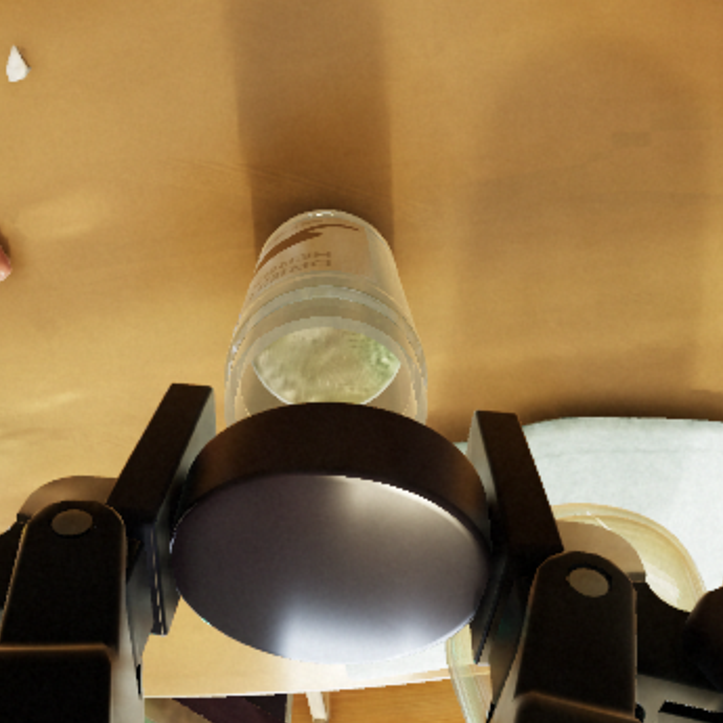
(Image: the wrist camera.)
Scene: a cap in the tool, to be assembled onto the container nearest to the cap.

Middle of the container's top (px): [325, 412]
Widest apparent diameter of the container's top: 204 px
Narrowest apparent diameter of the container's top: 177 px
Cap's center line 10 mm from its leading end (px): [329, 574]
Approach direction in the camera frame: [0.07, -0.46, 0.89]
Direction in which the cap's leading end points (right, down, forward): [0.13, -0.62, 0.77]
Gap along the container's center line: 34 mm
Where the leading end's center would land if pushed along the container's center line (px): [333, 407]
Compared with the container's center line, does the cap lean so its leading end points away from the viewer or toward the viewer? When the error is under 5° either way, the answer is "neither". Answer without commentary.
Toward
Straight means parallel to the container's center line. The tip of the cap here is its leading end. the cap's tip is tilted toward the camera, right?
yes
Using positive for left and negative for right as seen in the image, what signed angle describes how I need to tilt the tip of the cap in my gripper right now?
4°
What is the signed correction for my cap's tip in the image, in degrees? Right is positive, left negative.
-4°
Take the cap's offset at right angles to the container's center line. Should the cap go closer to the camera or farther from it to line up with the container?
Farther
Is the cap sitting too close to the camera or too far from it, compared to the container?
Too close
